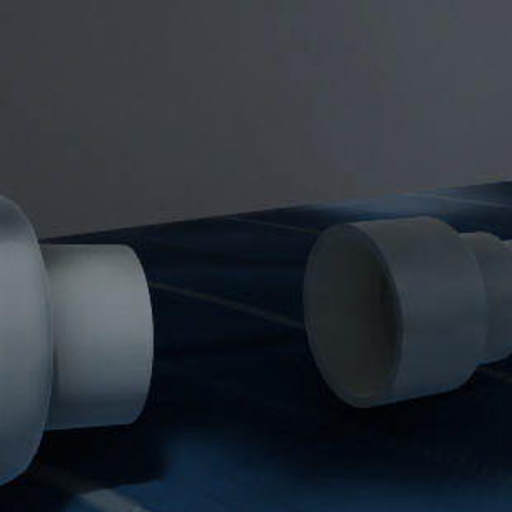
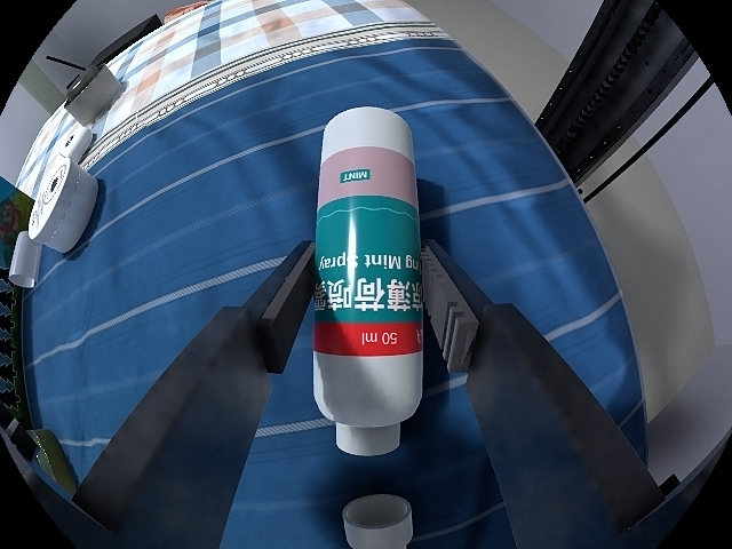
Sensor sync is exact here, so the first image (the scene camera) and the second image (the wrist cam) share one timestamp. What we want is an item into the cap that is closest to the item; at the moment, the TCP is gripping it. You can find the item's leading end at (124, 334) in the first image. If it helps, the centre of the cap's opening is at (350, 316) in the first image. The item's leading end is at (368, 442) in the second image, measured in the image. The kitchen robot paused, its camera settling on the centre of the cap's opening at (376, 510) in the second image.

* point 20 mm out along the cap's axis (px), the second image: (371, 465)
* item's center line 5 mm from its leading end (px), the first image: (77, 335)

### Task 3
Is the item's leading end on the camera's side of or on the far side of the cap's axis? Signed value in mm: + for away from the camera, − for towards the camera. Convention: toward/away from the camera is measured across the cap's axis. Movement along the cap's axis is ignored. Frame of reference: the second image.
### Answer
-1.7

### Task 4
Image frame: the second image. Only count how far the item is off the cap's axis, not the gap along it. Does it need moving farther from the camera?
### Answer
Yes.
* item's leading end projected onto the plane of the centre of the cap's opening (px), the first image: (351, 303)
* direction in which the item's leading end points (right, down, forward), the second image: [0.00, 0.99, -0.17]

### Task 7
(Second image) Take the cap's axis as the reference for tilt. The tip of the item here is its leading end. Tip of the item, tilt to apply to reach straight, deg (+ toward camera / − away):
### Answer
5°

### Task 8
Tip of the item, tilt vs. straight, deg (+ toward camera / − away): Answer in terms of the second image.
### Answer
-5°

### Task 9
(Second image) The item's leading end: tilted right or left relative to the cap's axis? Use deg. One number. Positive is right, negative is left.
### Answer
-6
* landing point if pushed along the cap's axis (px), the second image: (376, 512)
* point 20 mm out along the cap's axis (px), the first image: (205, 337)
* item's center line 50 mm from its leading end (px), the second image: (368, 291)
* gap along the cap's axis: 29.9 mm

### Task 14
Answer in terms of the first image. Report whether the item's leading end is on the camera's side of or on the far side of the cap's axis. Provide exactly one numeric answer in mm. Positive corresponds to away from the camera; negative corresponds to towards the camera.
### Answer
-0.6

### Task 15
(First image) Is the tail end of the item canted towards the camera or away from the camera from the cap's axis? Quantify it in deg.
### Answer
away, 4 degrees

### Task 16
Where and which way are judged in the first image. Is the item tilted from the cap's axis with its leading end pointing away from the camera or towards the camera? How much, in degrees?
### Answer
towards, 4 degrees
